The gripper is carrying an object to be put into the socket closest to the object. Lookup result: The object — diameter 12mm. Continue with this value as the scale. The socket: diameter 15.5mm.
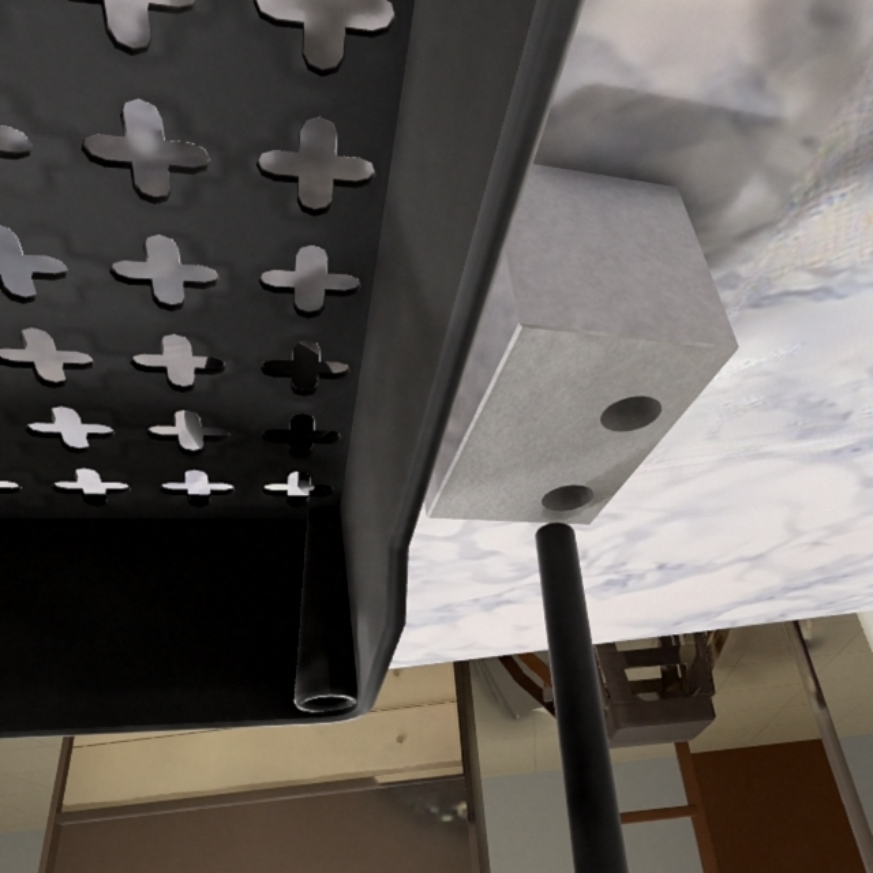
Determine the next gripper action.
Tilt the object's tail end 2.2 deg to the right and 7.4 deg away from the viewer, pivoting on its leading end. Move the object 5.8 mm to the right and 8.1 mm toward the viewer. Then push it straight in.

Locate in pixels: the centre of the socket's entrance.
(567, 498)

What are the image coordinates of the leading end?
(554, 532)

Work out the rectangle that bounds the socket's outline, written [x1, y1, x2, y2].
[541, 484, 594, 510]

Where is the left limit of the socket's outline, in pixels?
(541, 503)

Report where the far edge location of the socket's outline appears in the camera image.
(569, 510)

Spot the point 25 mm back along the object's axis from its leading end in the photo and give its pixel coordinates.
(564, 607)

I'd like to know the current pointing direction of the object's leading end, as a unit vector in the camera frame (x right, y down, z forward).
[-0.02, -0.76, 0.65]

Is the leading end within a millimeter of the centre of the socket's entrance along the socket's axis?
no

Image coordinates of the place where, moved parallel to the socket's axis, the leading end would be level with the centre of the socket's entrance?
(550, 513)
